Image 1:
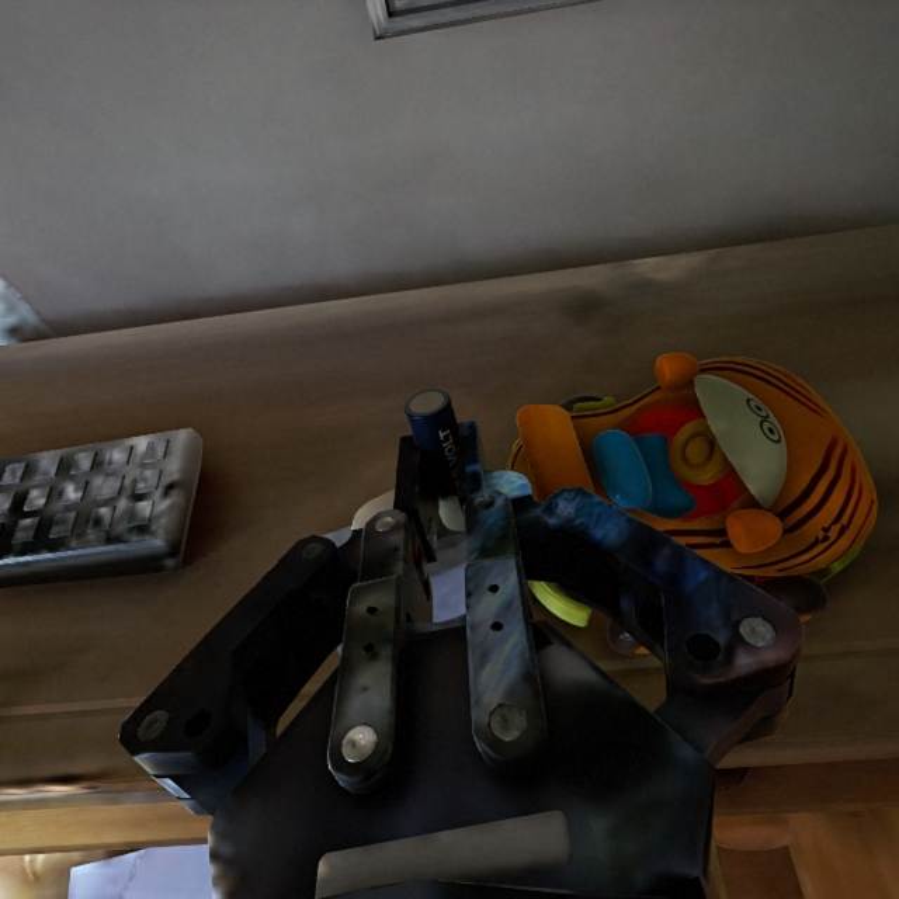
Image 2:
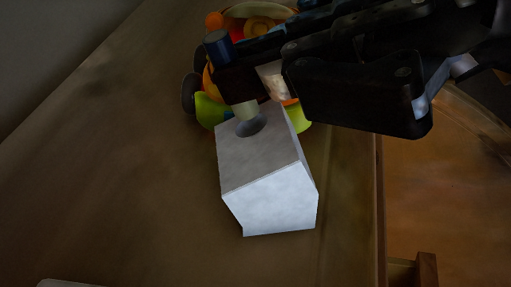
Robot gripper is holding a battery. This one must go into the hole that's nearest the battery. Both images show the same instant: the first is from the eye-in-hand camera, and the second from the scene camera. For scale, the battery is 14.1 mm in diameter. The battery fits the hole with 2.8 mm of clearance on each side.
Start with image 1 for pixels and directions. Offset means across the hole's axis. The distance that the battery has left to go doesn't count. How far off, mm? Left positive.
-7.1 mm

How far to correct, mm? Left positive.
7.1 mm

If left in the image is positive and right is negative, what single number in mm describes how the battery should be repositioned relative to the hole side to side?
+7.1 mm

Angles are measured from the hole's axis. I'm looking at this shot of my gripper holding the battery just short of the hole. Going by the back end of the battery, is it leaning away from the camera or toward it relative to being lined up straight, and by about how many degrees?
Toward the camera, 6°

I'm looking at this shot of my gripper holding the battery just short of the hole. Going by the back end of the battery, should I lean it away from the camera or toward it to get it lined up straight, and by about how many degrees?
Away from the camera, 6°

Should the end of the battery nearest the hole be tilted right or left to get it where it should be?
left

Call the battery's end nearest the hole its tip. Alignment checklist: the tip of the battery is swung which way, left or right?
right

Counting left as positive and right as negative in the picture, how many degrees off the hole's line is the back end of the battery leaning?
2°
